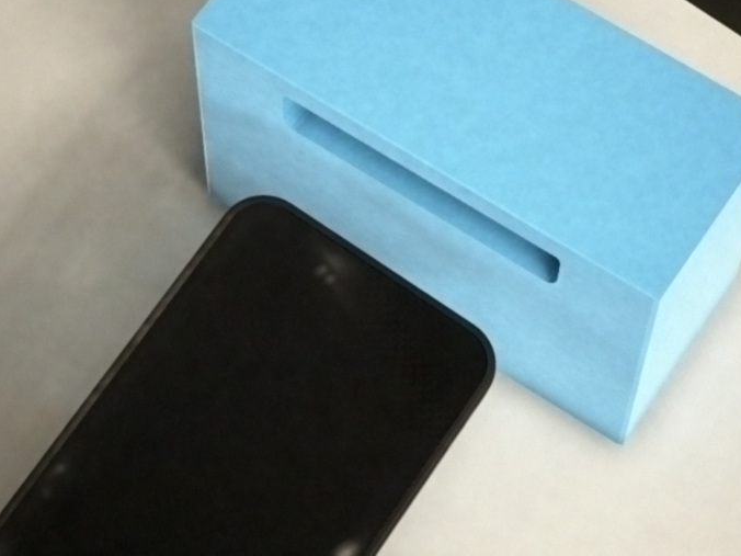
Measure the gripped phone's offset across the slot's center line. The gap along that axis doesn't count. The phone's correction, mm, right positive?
-3.6 mm
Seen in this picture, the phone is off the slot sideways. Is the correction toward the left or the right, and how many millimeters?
Toward the left, 3.6 mm
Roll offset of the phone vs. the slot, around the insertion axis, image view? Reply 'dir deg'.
cw 8
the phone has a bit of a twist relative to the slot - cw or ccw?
cw
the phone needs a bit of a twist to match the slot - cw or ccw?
ccw
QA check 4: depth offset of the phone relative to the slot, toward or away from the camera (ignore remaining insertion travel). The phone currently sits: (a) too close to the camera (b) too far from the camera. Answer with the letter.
b
